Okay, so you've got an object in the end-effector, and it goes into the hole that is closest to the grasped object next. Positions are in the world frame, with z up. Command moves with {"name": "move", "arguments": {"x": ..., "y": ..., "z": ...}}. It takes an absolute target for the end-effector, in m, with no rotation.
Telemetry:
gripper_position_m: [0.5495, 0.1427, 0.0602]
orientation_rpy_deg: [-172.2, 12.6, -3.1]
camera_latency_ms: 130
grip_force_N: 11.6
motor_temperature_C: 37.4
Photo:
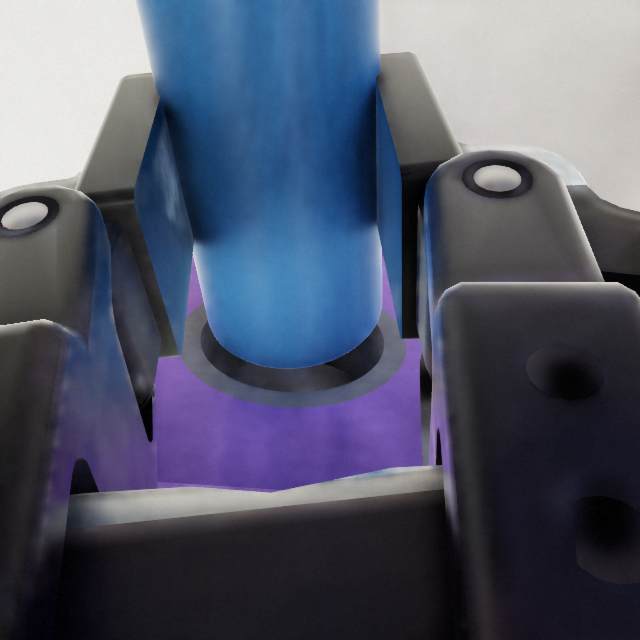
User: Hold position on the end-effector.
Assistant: {"name": "move", "arguments": {"x": 0.5495, "y": 0.1427, "z": 0.0602}}
